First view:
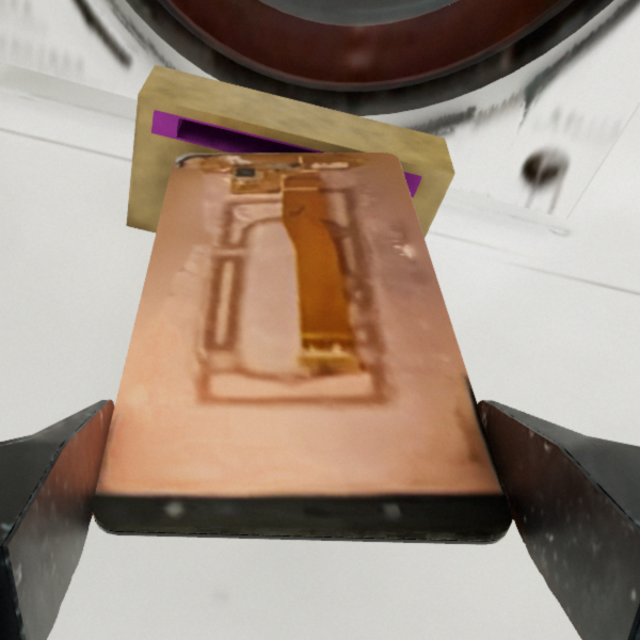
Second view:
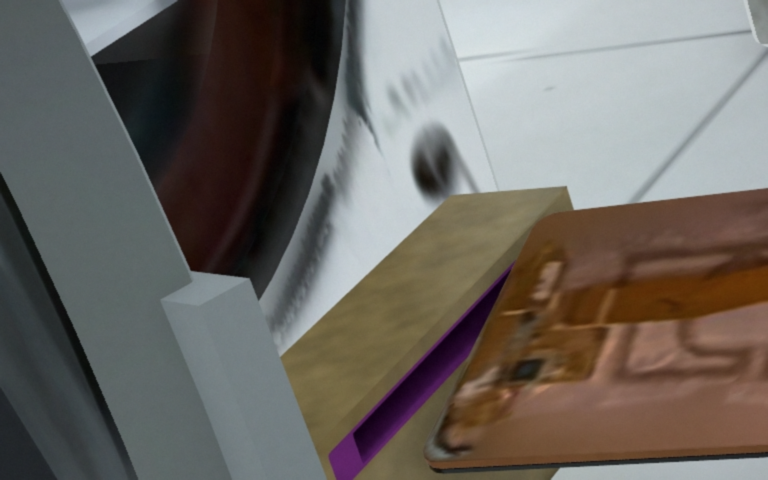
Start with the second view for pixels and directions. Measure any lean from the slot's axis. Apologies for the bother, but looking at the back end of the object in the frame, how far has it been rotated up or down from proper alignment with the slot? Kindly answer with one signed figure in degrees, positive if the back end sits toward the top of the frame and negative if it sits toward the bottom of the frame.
+2.3°
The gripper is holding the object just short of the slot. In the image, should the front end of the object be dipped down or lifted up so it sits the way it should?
up
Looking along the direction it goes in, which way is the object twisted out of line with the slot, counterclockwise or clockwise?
It's twisted 12.5° counterclockwise out of line.
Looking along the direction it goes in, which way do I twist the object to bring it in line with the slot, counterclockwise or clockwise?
Twist it 12.5° clockwise.
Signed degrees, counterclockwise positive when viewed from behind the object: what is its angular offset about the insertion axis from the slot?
+12.5
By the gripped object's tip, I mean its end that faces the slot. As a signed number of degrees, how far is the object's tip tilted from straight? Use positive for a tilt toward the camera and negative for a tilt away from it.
+3.0°
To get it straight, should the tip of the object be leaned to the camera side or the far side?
Lean it 3.0° to the far side.
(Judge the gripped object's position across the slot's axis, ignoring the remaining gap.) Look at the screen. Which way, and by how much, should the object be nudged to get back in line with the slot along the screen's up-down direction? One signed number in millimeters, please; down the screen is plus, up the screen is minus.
+1.8 mm
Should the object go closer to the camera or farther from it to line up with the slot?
Farther
